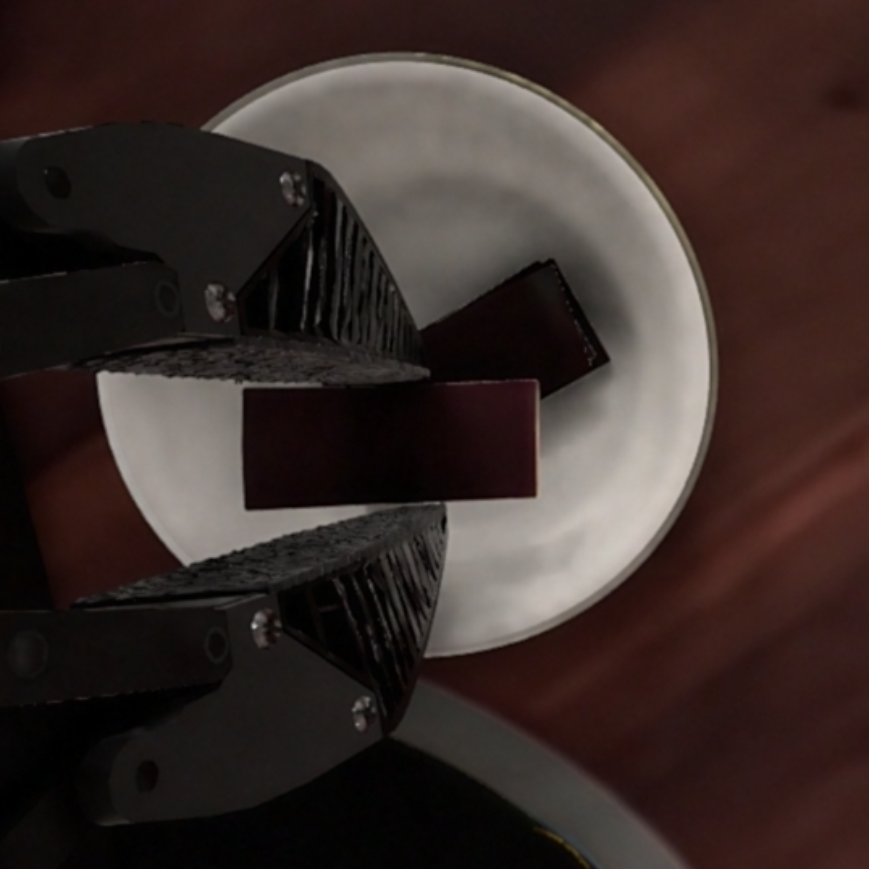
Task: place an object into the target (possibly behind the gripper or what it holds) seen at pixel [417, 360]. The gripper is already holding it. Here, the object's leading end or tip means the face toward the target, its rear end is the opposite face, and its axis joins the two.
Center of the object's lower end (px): x=394, y=444
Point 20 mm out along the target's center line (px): x=391, y=355
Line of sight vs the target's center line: 12°
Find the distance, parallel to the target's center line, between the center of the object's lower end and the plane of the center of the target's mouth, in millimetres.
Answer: Unclear from nearly end-on: probably 0 to 20 mm. A side view would settle it.
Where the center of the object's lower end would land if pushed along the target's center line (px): x=399, y=444
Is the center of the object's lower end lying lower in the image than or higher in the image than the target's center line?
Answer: Lower
